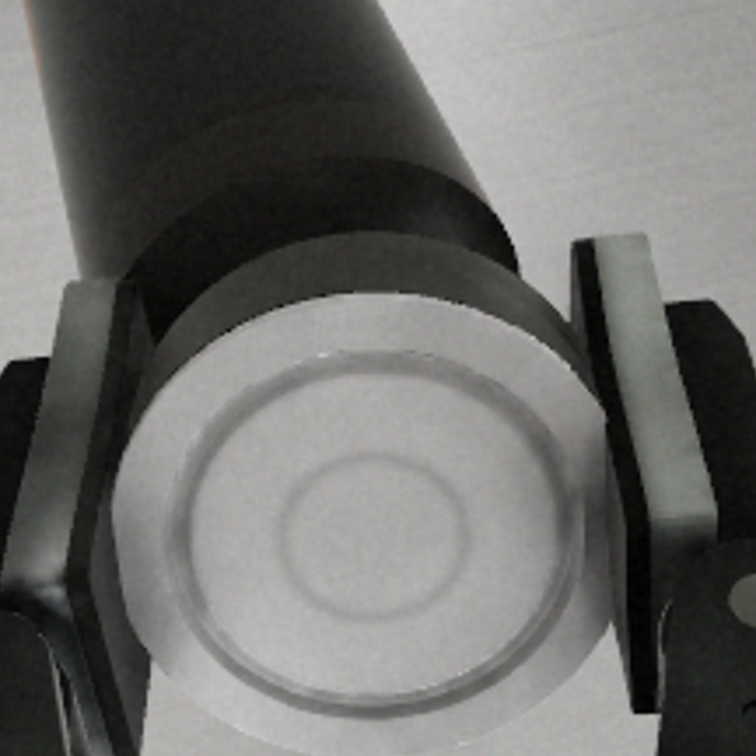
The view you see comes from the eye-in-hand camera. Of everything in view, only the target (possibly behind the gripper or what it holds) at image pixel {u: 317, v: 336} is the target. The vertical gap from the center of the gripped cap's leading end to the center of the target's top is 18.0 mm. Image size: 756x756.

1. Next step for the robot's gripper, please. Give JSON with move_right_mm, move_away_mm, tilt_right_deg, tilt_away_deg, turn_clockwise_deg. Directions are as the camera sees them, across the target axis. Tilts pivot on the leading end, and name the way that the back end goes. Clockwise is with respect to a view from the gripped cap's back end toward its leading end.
{"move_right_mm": -0.6, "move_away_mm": 1.5, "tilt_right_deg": 9, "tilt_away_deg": 20, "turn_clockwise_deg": 0}
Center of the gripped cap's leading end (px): (370, 457)
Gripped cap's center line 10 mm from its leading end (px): (372, 519)
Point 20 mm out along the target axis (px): (374, 488)
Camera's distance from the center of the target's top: 15.6 cm
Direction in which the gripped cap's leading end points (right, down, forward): [-0.03, -0.31, 0.95]
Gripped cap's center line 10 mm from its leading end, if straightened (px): (404, 545)
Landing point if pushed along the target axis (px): (319, 322)
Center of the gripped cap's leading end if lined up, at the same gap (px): (368, 471)
